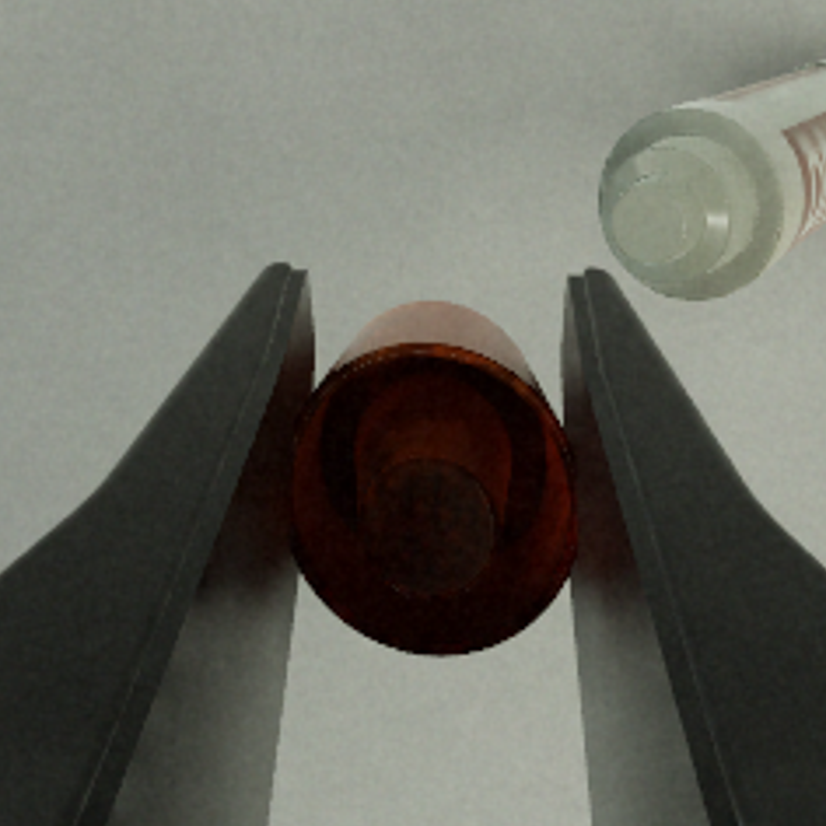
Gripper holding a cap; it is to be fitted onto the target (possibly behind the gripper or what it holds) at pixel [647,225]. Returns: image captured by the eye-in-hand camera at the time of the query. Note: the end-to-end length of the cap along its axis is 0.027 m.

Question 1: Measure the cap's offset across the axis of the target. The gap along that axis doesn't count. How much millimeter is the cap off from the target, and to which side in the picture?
10 mm to the left

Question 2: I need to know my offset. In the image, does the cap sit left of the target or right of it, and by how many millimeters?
Left of it, 10 mm

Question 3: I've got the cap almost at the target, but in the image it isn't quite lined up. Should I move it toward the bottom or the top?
top

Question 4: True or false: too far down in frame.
True

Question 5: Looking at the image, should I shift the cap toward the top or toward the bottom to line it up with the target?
Shift it toward the top of the image.

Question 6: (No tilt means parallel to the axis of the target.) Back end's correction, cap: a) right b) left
b

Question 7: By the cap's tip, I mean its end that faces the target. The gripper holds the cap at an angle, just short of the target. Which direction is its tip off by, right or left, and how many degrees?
Left, 14 degrees

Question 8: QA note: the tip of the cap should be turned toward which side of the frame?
Right

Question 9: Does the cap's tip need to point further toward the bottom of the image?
Yes

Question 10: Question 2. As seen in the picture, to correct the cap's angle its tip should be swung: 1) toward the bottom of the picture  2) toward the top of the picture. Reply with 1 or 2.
1

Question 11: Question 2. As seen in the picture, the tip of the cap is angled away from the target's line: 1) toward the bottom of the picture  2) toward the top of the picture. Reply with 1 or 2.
2
